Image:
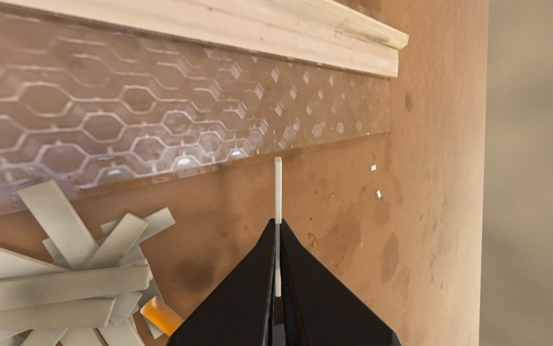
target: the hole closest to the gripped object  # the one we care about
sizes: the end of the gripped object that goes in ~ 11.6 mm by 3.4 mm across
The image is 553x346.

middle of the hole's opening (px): (270, 305)
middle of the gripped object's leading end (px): (277, 288)
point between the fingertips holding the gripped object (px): (277, 226)
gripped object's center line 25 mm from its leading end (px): (277, 257)
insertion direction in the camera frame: [0.25, 0.94, 0.22]
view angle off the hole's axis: 44 degrees
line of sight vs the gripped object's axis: 40 degrees
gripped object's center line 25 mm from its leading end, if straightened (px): (267, 256)
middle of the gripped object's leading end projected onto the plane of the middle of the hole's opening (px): (278, 290)

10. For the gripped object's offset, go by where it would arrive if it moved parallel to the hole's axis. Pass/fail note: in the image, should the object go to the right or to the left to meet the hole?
To the left

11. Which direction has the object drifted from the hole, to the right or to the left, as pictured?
It has drifted to the right.

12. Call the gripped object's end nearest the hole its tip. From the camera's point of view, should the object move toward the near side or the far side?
Toward the near side.

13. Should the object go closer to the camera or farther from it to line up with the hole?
Closer

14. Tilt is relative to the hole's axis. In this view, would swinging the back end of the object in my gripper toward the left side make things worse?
No

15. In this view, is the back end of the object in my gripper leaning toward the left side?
No

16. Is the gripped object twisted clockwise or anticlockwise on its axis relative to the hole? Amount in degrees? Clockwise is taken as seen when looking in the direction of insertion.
1 degree clockwise

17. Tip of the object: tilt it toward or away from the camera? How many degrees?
Toward, 9°

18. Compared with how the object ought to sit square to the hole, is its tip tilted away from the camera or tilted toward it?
Away from the camera

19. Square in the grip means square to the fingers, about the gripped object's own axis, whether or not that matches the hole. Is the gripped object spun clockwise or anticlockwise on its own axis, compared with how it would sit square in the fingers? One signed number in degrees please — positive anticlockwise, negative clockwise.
0
